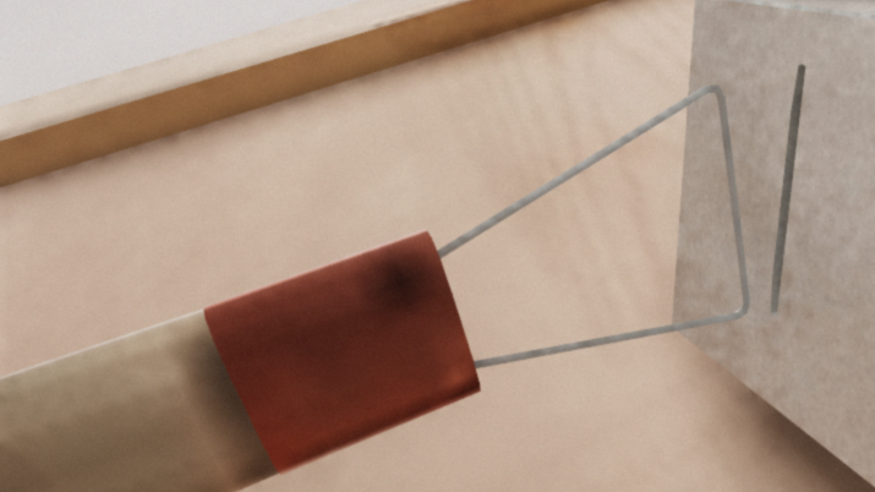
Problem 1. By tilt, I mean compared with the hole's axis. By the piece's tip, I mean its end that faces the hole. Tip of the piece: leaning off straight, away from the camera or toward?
Toward
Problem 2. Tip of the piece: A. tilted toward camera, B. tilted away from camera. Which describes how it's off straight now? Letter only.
A
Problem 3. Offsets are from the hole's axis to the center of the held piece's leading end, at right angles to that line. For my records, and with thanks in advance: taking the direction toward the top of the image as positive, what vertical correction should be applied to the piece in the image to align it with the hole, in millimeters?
+1 mm
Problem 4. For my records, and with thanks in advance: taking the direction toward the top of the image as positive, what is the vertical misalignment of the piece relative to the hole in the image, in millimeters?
-1 mm
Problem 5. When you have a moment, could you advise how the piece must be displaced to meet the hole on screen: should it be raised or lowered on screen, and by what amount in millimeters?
Raised, 1 mm
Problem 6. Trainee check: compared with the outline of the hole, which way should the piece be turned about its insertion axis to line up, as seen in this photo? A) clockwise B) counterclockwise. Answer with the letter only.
B
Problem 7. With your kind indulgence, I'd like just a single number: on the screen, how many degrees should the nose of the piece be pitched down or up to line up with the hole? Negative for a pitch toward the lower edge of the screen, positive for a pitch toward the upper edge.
-14°
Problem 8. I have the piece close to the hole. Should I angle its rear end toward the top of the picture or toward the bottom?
Top
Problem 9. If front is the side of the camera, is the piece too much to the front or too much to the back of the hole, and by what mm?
Too much to the back, 2 mm.
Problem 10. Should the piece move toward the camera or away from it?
toward
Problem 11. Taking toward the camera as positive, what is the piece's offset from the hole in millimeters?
-2 mm
